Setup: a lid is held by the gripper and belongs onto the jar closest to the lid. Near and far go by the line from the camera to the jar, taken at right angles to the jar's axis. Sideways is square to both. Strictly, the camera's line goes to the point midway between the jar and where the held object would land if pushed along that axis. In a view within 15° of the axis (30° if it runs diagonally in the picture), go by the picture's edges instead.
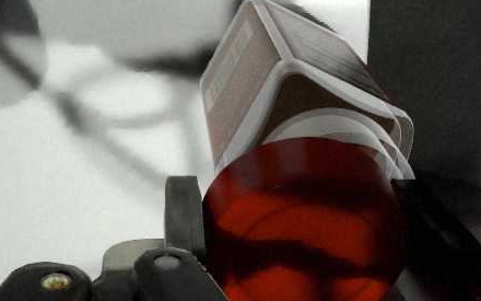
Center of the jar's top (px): [338, 205]
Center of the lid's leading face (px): [296, 216]
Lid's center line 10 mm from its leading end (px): [304, 247]
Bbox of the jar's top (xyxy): [259, 132, 417, 273]
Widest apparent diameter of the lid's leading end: 196 px
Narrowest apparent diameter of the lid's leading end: 148 px
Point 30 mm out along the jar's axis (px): [374, 281]
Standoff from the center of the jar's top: 8 mm
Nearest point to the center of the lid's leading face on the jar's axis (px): [346, 223]
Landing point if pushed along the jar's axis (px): [290, 199]
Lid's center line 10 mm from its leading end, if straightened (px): [304, 240]
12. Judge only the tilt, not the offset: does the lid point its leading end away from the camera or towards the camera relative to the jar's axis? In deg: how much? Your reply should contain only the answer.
Towards, 9 deg
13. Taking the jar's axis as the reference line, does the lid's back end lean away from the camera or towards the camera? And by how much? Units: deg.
Away, 9 deg
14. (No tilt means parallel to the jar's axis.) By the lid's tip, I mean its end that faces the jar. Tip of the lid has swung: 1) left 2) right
2
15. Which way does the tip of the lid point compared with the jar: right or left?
Right
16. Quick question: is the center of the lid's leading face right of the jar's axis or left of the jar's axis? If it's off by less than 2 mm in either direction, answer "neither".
Left
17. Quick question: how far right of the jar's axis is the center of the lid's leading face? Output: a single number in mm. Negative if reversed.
-10
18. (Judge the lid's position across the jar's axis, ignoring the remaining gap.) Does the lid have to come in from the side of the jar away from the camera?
No
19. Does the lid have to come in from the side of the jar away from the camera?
No
